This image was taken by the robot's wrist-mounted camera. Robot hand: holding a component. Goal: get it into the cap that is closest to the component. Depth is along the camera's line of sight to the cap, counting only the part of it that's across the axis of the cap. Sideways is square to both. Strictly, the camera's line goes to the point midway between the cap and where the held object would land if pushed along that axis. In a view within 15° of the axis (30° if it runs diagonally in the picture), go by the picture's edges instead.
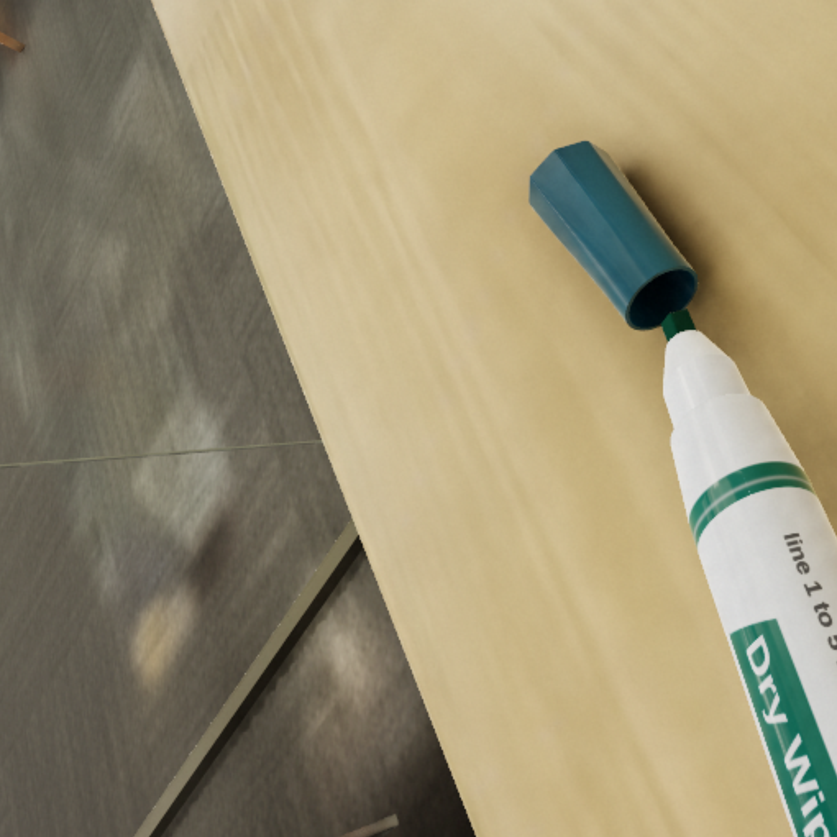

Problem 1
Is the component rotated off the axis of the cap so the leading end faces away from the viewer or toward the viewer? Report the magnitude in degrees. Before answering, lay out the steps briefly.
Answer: If it were straight, the component would be seen about 58° from end-on
It's seen about 49° from end-on
Its tail end leans 58 - 49 = 9° toward the viewer, so its leading end points away from the viewer
=> away, 9°

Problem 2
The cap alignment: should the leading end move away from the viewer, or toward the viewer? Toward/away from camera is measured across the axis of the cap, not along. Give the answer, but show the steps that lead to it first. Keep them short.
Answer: Leading end at (676, 312), cap at (662, 299)
Gap along the axis ≈ 5.3 mm
Pushed straight in, it lands at (659, 290)
Its miss has a component of 8.1 px toward the viewer
Scale that way ≈ 3.26 px/mm
Offset = 8.1 / 3.26 = 2.5 mm
=> away

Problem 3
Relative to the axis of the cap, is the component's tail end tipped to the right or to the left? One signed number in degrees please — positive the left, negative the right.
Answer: 12
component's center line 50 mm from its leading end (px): (786, 582)
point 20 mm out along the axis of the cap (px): (727, 383)
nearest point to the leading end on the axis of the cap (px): (678, 320)
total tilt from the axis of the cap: 16°
